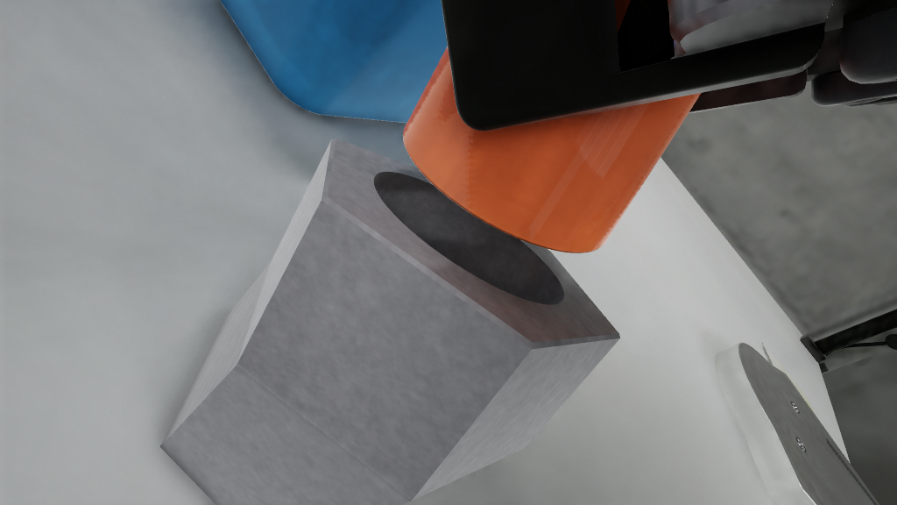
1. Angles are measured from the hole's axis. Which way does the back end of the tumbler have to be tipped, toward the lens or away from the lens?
Away from the lens
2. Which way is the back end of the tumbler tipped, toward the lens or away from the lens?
Toward the lens
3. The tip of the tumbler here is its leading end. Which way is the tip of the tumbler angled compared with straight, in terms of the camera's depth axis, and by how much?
Away from the camera, 14°
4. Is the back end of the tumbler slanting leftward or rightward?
It slants leftward.
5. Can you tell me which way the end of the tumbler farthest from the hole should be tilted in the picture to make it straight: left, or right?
Right
